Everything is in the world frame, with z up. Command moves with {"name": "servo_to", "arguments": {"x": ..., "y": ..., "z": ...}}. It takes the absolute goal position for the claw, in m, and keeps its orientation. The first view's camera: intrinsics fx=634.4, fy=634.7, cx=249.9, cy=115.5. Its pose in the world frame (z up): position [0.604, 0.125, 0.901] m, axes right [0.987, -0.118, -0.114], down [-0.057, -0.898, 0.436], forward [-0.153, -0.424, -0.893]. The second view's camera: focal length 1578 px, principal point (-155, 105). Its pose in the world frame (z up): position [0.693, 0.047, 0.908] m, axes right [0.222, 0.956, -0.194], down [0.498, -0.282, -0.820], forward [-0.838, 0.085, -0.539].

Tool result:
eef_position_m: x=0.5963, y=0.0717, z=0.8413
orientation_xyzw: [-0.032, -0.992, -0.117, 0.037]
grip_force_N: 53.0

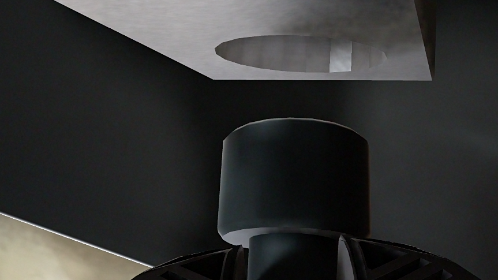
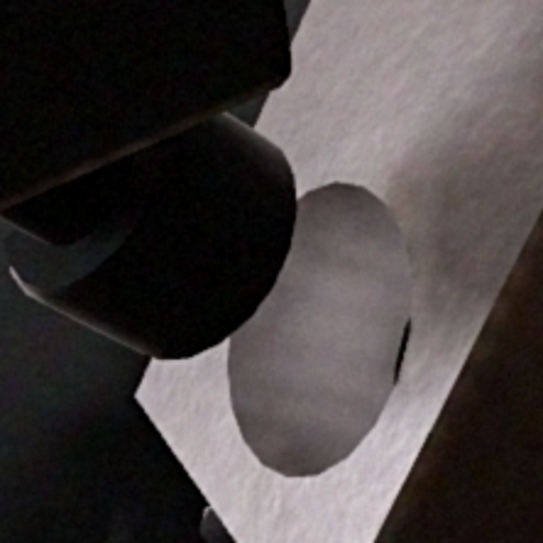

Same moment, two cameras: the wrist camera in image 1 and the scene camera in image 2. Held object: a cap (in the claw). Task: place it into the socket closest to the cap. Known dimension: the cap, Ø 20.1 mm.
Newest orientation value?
[-0.032, -0.992, -0.117, 0.037]
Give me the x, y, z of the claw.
x=0.5963, y=0.0717, z=0.8413
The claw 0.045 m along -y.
{"name": "servo_to", "arguments": {"x": 0.5963, "y": 0.0267, "z": 0.8413}}
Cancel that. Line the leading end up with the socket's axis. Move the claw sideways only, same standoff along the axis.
{"name": "servo_to", "arguments": {"x": 0.5957, "y": 0.0690, "z": 0.8371}}
